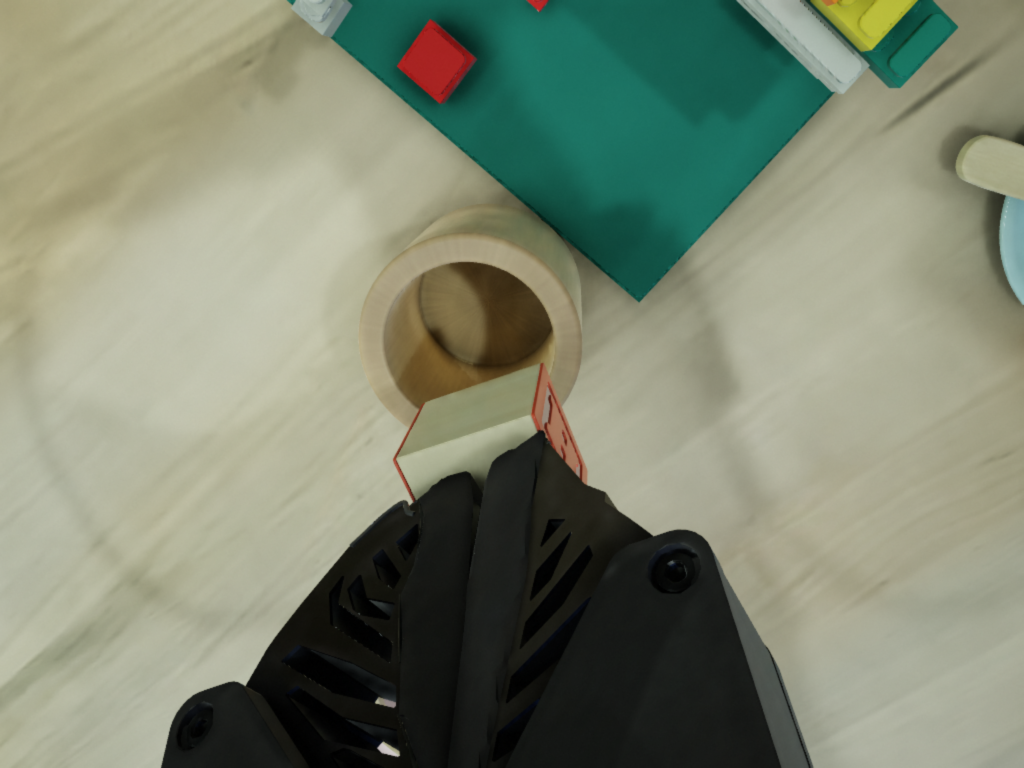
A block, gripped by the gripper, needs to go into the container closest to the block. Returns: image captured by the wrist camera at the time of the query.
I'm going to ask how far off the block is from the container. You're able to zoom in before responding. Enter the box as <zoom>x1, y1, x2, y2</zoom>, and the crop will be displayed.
<zoom>250, 110, 740, 600</zoom>
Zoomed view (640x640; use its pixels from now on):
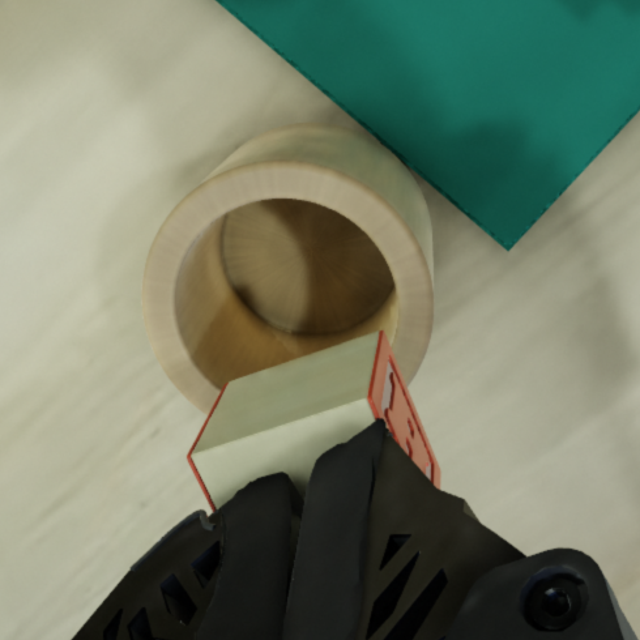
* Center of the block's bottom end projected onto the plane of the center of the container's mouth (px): (344, 376)
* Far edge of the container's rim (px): (257, 409)

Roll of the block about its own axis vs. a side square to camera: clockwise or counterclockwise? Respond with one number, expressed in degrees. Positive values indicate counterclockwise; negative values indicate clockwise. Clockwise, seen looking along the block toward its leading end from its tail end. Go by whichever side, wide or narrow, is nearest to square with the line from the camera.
35
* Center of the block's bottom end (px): (333, 427)

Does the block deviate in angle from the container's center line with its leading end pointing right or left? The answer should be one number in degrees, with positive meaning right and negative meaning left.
1

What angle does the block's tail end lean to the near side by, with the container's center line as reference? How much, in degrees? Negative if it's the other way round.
-2
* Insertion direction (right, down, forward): [0.08, -0.35, 0.93]
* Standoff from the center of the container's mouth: 24.7 mm

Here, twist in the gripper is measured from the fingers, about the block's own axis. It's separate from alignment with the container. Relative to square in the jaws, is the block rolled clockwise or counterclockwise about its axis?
Clockwise
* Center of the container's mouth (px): (285, 310)
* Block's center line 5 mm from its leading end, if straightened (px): (331, 438)
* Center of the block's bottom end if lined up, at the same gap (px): (267, 353)

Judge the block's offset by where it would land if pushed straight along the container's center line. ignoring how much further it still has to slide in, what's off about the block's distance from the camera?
it's too far
